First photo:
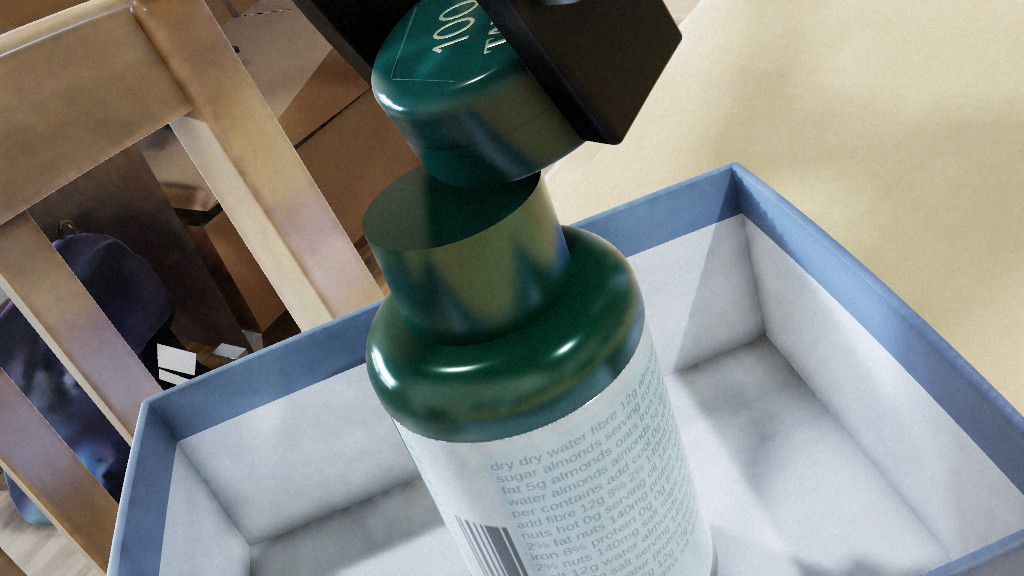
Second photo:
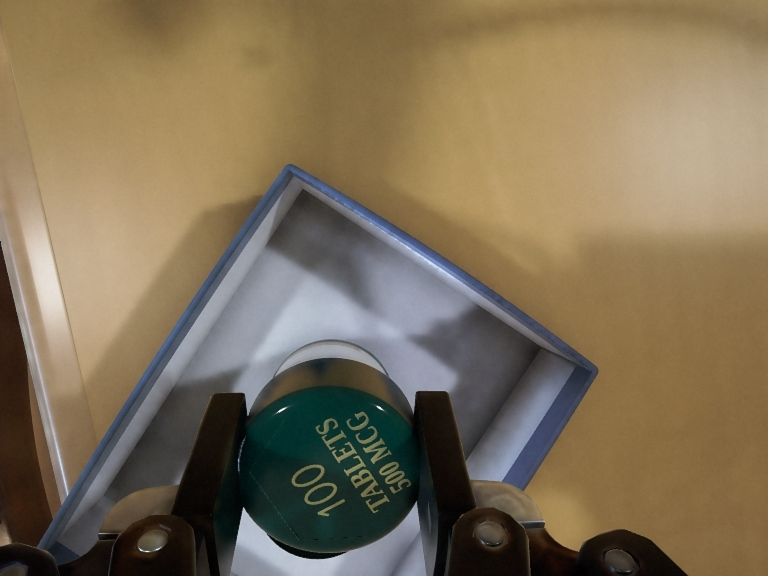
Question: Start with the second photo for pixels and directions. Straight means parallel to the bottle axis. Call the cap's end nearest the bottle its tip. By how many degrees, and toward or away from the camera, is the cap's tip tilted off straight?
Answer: 13 degrees, toward the camera.
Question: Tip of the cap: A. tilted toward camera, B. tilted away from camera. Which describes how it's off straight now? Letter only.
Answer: A
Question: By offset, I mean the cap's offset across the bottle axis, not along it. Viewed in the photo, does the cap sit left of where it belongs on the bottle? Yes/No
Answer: No
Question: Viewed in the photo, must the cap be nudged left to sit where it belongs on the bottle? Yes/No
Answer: Yes
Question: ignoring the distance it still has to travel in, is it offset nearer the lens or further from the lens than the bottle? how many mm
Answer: nearer the lens, 19 mm
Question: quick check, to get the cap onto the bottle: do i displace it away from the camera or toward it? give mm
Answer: away from the camera, 19 mm
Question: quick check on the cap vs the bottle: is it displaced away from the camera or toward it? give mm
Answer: toward the camera, 19 mm
